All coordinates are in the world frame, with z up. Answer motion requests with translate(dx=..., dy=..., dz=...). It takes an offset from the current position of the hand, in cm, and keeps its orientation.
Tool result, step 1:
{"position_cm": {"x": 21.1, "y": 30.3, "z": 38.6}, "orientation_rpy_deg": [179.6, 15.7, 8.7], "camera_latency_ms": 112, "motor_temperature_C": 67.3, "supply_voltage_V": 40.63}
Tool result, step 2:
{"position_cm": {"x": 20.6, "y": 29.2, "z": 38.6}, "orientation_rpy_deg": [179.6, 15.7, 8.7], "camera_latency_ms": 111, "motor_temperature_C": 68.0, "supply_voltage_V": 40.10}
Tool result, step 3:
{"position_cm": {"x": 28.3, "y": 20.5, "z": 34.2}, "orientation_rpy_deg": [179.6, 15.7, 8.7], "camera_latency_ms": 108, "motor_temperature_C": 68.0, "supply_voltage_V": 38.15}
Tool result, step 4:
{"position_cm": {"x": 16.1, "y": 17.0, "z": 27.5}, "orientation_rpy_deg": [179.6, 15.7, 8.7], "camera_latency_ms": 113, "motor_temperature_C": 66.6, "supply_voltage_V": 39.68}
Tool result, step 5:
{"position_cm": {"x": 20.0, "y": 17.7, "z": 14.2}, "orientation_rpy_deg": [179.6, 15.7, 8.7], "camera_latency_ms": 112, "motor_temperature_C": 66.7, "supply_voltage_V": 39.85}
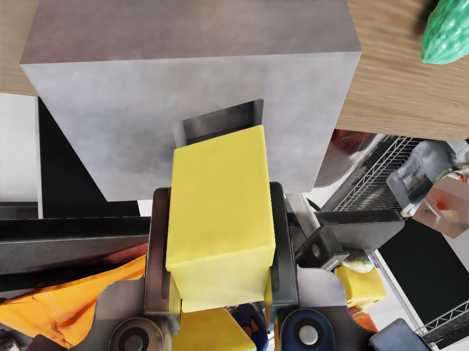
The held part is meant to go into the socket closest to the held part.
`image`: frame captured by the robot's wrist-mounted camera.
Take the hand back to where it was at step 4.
translate(dx=-3.9, dy=-0.7, dz=13.3)
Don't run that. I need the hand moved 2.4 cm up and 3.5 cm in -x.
translate(dx=-3.5, dy=0.0, dz=2.4)
